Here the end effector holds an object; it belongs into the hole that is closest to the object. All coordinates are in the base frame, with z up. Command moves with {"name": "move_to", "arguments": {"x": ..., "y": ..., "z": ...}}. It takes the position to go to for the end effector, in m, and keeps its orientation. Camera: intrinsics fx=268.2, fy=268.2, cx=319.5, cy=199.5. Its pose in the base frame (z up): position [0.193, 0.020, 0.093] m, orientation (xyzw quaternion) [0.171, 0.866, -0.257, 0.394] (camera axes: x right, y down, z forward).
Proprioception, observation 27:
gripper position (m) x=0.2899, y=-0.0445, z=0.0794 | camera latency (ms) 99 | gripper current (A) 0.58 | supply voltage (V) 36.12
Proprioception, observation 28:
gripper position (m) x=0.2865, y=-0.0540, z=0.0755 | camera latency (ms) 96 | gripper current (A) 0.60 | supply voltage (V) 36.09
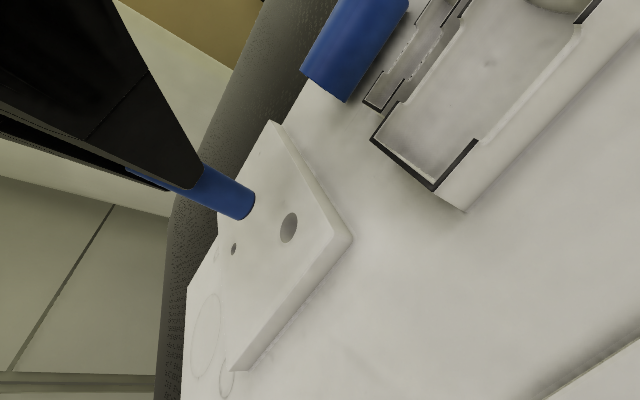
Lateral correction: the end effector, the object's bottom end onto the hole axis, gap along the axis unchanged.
{"name": "move_to", "arguments": {"x": 0.2901, "y": -0.0516, "z": 0.0755}}
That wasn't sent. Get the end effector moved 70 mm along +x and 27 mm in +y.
{"name": "move_to", "arguments": {"x": 0.3565, "y": -0.0270, "z": 0.0755}}
